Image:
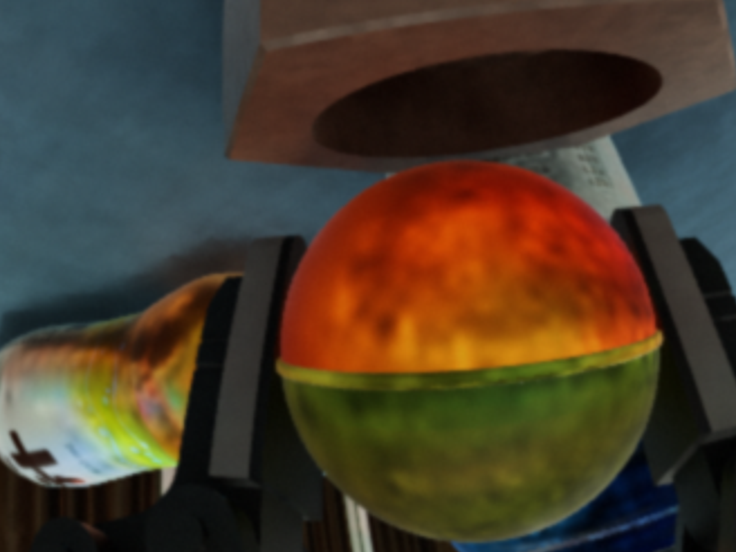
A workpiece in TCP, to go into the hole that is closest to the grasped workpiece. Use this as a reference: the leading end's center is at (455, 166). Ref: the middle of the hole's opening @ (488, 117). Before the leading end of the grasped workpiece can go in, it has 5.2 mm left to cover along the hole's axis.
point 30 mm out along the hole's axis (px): (525, 346)
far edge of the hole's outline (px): (488, 150)
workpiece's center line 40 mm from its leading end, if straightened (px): (504, 452)

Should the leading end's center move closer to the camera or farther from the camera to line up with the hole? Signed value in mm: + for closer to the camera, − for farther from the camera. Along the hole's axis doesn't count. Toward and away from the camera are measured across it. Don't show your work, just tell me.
3.5

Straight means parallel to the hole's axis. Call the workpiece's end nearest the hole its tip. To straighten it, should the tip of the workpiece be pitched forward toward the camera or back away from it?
The tip should be pitched forward toward the camera.

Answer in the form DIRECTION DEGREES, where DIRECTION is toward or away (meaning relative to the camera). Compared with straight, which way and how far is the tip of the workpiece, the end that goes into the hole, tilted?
away 4

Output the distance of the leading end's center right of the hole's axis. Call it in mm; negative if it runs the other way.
-5.2

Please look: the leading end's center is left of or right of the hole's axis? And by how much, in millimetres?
left, 5.2 mm
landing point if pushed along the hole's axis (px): (450, 129)
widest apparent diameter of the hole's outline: 355 px
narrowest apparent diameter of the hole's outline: 94 px
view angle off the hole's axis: 76°

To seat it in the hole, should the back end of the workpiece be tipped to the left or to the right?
right

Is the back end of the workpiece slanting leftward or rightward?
It slants leftward.
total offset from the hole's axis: 6.3 mm
